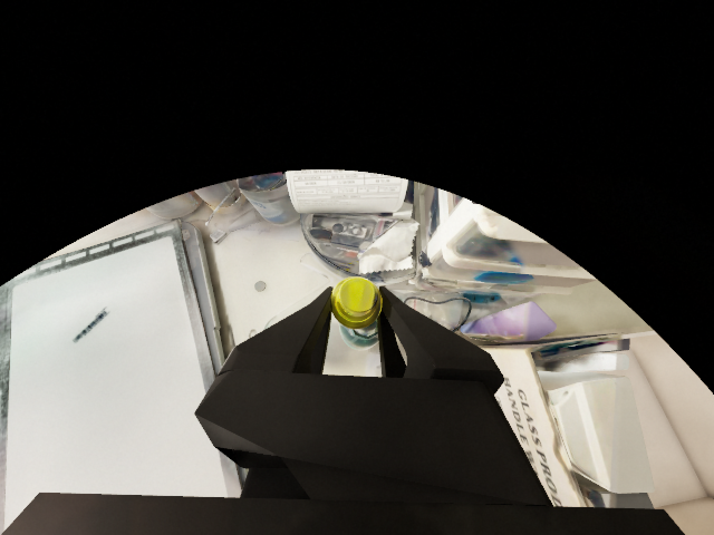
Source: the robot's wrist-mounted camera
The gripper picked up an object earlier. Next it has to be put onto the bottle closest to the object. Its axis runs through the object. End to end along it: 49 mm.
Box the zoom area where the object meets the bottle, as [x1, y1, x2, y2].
[290, 260, 410, 380]
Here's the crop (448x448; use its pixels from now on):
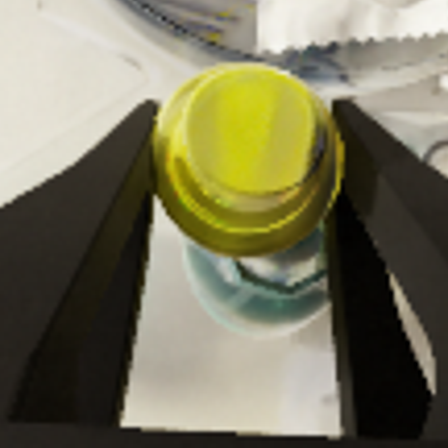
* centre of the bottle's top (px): (284, 226)
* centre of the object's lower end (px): (240, 172)
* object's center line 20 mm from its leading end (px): (245, 159)
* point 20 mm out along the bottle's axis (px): (296, 211)
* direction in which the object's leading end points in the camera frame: [-0.04, 0.27, 0.96]
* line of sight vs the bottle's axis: 9°
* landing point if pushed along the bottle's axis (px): (238, 181)
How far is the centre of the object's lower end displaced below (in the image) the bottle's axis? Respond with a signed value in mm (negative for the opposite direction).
-8.1
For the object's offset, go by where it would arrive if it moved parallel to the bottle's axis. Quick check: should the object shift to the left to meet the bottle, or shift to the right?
It should shift to the right.
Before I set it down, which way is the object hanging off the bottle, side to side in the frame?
Left
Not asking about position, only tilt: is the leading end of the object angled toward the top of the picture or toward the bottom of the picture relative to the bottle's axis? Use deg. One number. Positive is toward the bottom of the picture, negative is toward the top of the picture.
-5
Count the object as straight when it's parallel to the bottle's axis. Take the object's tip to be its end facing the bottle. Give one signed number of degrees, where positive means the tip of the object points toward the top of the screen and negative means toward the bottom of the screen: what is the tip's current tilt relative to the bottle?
5
